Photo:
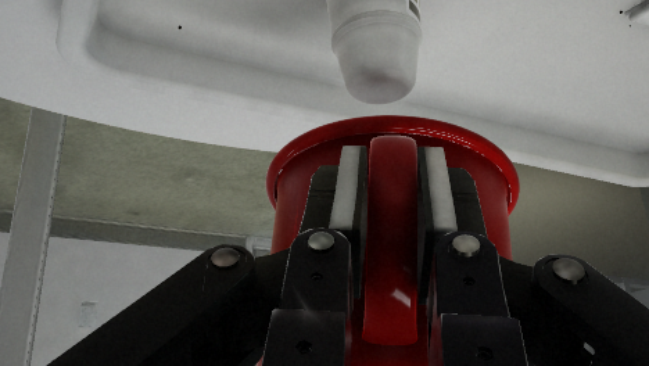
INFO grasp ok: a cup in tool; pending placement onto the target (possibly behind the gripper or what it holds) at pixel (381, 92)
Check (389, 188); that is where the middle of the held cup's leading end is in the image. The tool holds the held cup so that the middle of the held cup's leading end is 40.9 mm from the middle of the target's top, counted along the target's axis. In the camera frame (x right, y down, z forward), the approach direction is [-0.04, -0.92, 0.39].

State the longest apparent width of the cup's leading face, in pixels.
248 px

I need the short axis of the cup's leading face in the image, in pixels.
132 px

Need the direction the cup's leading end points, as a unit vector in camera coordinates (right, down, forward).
[0.06, -0.83, 0.56]

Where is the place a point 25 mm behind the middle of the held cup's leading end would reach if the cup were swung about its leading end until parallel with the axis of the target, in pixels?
(395, 253)

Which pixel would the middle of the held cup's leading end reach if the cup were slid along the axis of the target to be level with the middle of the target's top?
(381, 92)

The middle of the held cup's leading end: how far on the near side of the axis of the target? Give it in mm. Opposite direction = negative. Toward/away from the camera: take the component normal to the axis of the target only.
-0.2

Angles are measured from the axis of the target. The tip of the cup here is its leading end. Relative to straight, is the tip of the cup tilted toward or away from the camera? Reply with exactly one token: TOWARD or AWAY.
AWAY

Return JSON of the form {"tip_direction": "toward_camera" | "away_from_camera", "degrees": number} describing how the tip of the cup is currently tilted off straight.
{"tip_direction": "away_from_camera", "degrees": 11}

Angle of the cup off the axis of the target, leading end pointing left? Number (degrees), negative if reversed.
-5

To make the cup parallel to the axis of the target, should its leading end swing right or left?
left
